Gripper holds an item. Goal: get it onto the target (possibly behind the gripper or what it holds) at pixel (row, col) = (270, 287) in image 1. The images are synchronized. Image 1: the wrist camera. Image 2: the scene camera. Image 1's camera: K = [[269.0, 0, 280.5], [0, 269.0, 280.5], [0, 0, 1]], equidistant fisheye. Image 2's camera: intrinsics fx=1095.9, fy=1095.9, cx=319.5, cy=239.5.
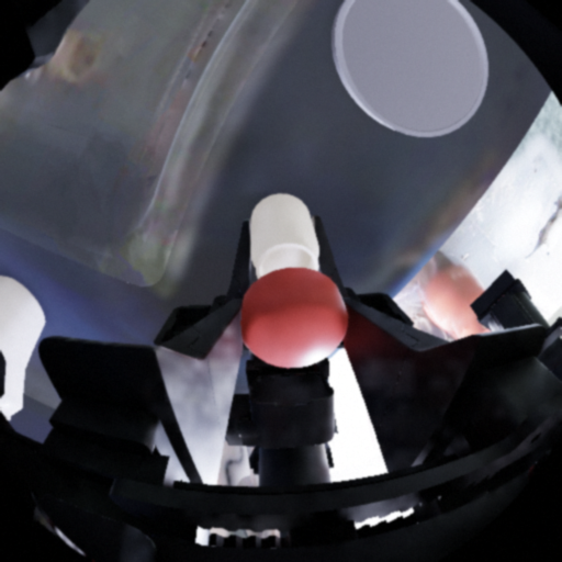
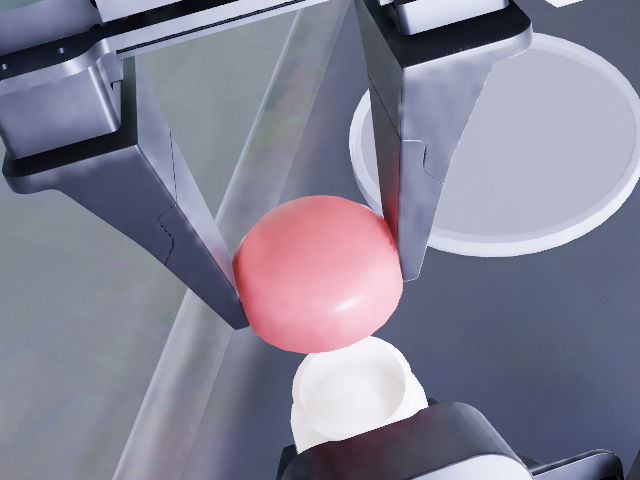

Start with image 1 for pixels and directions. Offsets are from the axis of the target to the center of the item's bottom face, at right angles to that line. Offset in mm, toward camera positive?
8 mm
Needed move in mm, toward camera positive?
-8 mm
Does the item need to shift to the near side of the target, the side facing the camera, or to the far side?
far
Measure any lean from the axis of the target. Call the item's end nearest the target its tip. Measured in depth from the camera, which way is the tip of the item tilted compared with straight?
Away from the camera
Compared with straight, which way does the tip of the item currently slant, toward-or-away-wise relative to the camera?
Away from the camera
